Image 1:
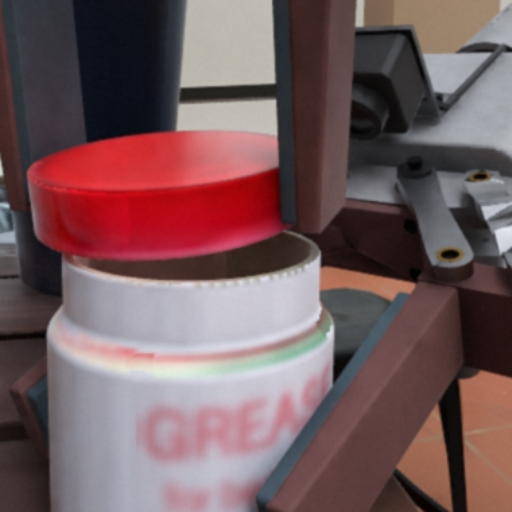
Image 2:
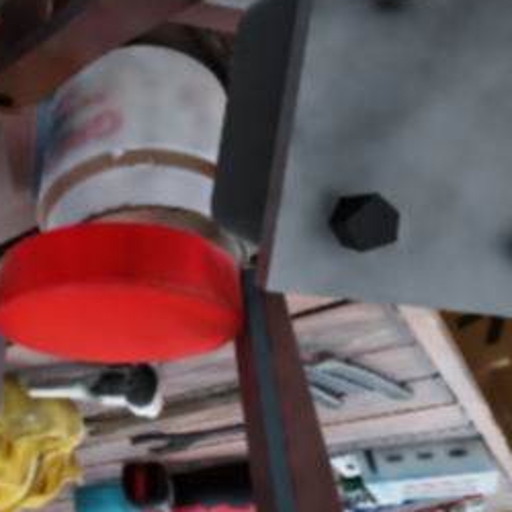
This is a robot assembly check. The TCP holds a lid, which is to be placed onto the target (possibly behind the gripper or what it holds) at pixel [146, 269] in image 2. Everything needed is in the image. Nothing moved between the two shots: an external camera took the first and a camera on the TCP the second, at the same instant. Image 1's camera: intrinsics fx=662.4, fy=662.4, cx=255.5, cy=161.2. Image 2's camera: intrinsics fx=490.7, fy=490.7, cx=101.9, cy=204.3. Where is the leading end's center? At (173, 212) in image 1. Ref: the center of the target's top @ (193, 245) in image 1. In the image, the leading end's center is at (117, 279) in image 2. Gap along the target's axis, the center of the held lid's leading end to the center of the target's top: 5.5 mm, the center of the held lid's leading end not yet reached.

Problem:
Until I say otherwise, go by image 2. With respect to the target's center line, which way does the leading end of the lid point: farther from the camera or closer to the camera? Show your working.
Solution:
Leading end at (117, 279)
10 mm back along its center line: (116, 320)
If it were straight, that would be at (117, 318)
The difference has a component of 2.6 px farther from the camera
At about 2.02 px/mm, that's 2.6 / 2.02 = 1.3 mm
Its rear end leans asin(1.3 / 10) = 7° that way, so its leading end points closer to the camera
Answer: Closer
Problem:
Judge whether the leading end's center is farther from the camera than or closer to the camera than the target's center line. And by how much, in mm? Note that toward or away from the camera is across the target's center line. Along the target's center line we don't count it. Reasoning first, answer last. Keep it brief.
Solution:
Image 2: leading end at (117, 279), target at (146, 269)
Image 1: leading end at (173, 212), target at (193, 245)
Let g be the gap along the axis, d the offset away from image 2's camera, and s the offset to the right in image 2
s ≈ -7.1 mm
In image 2 it looks 2.1 mm out along the axis: 0.85 g + 0.53 d + 0.02 s = 2.1
In image 1 it looks 7.1 mm out along the axis: 0.97 g - 0.21 d - 0.11 s = 7.1
Solving: g = 5.5 mm, d = -4.6 mm
Answer: Closer, 4.6 mm
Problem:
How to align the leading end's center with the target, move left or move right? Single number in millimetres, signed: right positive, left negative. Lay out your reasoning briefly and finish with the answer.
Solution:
Leading end at (117, 279), target at (146, 269)
Gap along the axis ≈ 5.5 mm
Pushed straight on, it lands at (116, 260)
Its miss has a component of 28.8 px left
Scale that way ≈ 4.03 px/mm
Offset = 28.8 / 4.03 = 7.1 mm
Answer: 7.1
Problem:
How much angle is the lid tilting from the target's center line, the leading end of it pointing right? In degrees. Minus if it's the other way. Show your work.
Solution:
Leading end at (117, 279)
10 mm back along its center line: (116, 320)
If it were straight, that would be at (117, 318)
The difference has a component of 1.1 px left
At about 4.42 px/mm, that's 1.1 / 4.42 = 0.2 mm
Its rear end leans asin(0.2 / 10) = 1° that way, so its leading end points right
Answer: 1
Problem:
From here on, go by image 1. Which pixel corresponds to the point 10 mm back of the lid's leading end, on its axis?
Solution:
(169, 166)
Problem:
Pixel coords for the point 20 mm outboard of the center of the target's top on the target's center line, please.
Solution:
(194, 147)
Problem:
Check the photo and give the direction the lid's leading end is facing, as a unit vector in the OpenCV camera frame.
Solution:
[0.05, 0.97, 0.22]
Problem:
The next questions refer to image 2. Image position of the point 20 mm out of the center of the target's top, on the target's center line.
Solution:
(150, 345)
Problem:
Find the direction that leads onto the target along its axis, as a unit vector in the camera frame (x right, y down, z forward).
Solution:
[0.01, -0.77, 0.64]
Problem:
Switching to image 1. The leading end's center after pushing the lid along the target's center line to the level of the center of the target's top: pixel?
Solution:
(173, 237)
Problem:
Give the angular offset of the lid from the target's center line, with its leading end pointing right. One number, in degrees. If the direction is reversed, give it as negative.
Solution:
5
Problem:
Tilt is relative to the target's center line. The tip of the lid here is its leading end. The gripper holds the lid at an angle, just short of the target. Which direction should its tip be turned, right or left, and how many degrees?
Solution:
Left, 5 degrees
